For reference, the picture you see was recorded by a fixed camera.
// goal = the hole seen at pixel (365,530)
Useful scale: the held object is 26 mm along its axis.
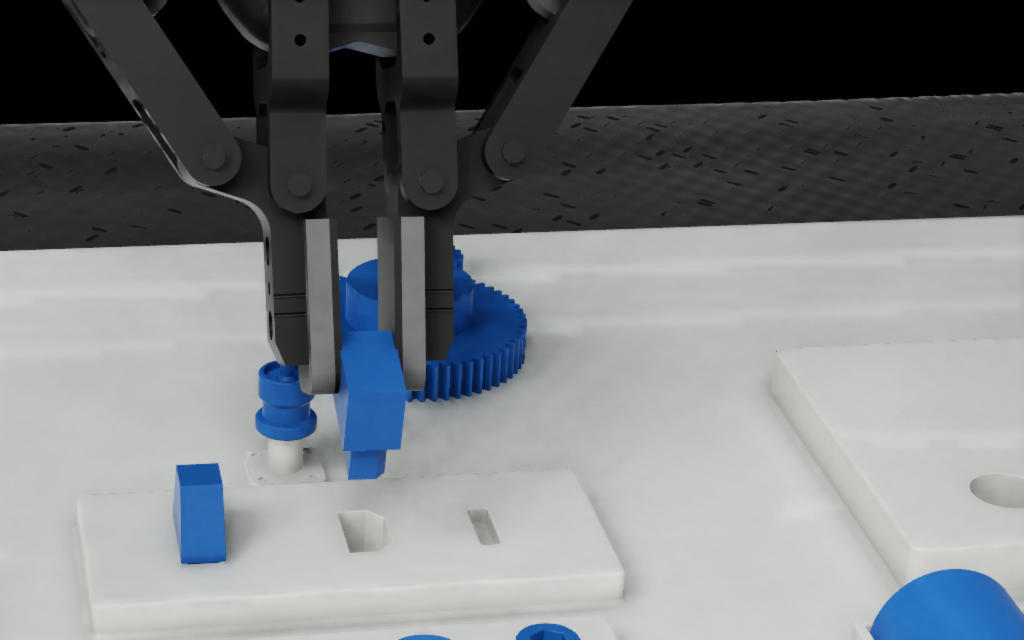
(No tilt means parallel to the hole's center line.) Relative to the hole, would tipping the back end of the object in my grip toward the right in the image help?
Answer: No

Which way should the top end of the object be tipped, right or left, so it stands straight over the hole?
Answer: It should be tipped left.

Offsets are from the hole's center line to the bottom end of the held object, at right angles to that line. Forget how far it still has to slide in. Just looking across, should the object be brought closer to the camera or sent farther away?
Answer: farther away

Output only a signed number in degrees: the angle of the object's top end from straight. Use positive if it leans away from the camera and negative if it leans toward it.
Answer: -13

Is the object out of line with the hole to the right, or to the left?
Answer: left

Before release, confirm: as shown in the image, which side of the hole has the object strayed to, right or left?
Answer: Left

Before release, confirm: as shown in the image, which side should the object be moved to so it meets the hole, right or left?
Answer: Right
